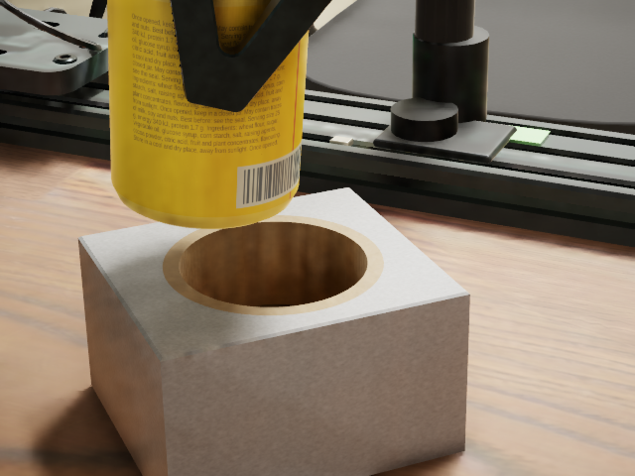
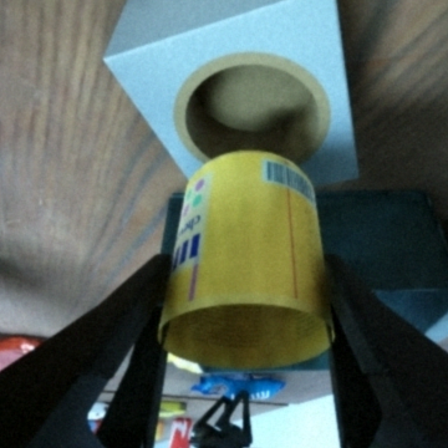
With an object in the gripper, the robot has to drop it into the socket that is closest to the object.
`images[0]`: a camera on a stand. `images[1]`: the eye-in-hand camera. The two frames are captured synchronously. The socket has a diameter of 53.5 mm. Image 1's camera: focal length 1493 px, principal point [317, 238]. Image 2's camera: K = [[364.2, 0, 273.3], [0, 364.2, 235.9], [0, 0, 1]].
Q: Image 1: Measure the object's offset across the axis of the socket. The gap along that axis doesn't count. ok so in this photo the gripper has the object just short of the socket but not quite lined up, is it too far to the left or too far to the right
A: too far to the left

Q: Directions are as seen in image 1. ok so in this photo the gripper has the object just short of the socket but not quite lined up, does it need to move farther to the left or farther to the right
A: farther to the right

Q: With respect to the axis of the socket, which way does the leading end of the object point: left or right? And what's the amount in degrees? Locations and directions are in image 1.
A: left, 3.7 degrees

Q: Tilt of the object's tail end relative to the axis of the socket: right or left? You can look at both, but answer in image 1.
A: right

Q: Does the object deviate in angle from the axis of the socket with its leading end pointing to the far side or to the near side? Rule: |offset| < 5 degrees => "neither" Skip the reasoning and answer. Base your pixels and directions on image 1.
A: neither

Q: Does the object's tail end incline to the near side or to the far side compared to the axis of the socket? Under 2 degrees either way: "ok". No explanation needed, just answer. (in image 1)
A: ok
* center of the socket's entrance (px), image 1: [273, 261]
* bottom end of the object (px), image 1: [205, 196]
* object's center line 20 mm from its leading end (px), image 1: [206, 126]
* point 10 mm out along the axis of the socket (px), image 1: [272, 229]
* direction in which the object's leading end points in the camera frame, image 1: [-0.05, 0.91, 0.41]
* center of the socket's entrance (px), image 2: [252, 125]
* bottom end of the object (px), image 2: [250, 193]
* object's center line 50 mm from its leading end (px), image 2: [247, 303]
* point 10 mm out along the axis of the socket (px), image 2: [252, 142]
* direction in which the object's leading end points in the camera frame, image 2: [-0.02, -0.80, 0.61]
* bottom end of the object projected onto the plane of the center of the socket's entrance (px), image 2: [251, 158]
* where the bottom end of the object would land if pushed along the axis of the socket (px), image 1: [208, 263]
